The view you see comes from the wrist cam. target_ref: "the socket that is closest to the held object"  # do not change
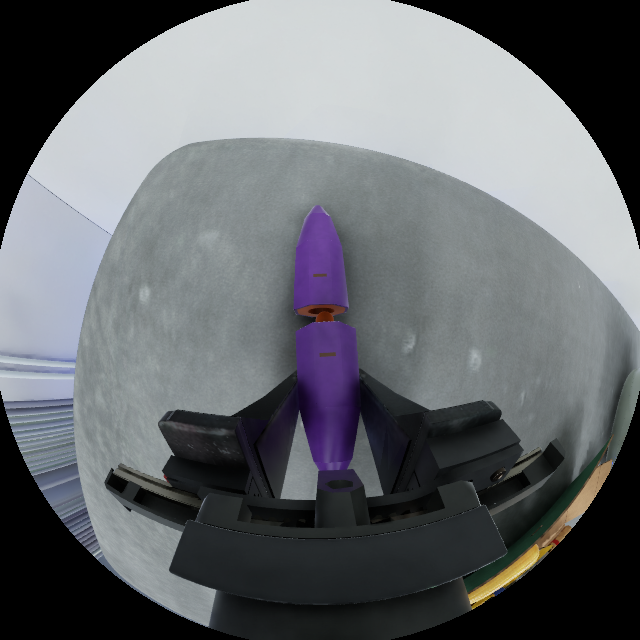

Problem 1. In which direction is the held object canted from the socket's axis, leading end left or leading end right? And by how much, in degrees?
left, 1°
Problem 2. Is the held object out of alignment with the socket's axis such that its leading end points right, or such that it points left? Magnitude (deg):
left, 1°
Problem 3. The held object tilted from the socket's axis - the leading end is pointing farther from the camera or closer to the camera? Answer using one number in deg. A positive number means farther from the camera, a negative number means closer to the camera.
+17
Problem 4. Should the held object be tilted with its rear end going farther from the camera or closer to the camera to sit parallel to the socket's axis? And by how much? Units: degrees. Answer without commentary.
farther, 17°
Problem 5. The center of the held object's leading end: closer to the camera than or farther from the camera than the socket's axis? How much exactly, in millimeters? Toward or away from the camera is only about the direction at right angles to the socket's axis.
Can't tell exactly from this view: somewhere between 8.0 mm closer and 4.0 mm farther. A closer look or another angle would help.
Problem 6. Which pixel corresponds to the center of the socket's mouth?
(321, 311)
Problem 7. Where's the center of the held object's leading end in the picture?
(324, 312)
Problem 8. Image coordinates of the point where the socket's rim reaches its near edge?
(321, 307)
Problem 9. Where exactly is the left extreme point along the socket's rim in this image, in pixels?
(308, 311)
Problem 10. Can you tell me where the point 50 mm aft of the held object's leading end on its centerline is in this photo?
(329, 394)
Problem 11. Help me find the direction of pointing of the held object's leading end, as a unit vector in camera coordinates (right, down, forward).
[-0.04, -0.88, 0.47]
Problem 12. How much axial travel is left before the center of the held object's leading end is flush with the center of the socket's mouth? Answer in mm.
2.2 mm
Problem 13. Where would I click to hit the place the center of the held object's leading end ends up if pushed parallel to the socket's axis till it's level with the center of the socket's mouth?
(324, 309)
